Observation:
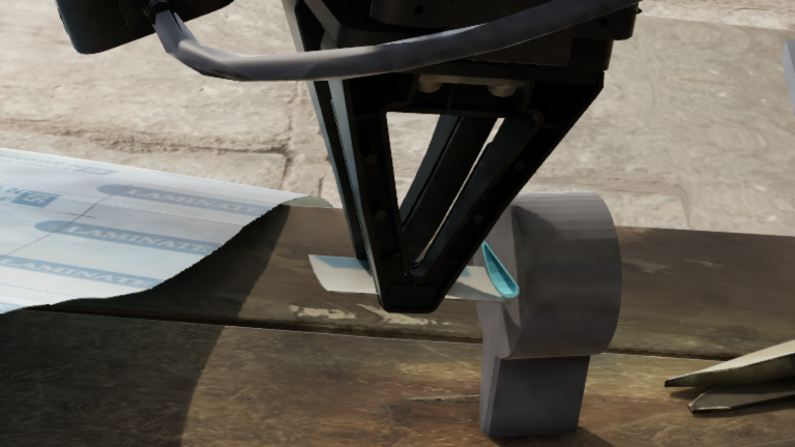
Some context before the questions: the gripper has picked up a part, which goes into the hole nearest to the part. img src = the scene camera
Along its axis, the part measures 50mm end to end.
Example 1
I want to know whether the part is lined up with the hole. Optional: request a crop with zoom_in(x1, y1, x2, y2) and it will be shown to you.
zoom_in(260, 107, 600, 447)
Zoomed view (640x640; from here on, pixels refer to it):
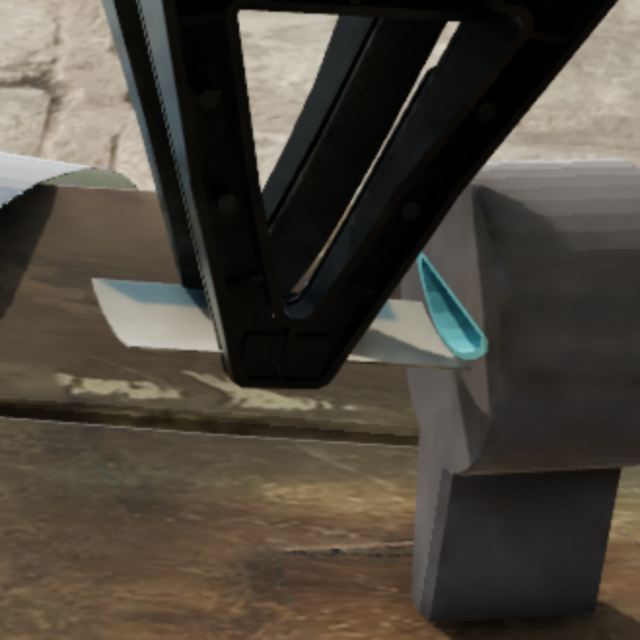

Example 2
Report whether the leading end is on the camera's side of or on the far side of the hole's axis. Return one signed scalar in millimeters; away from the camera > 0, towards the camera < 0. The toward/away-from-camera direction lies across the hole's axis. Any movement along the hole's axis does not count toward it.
-7.2

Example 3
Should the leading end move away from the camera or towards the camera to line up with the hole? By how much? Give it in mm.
Away, 7.2 mm

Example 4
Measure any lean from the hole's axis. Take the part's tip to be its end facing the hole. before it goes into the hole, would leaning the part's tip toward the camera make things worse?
no

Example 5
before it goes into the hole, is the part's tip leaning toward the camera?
no

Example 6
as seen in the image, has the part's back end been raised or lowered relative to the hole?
it's been raised.

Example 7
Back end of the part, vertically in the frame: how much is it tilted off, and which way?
6°, up
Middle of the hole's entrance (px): (448, 319)
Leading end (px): (444, 340)
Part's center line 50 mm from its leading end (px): (109, 317)
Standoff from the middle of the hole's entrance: 3.2 mm
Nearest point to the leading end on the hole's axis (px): (427, 319)
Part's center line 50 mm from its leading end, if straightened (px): (104, 353)
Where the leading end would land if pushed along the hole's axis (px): (466, 339)
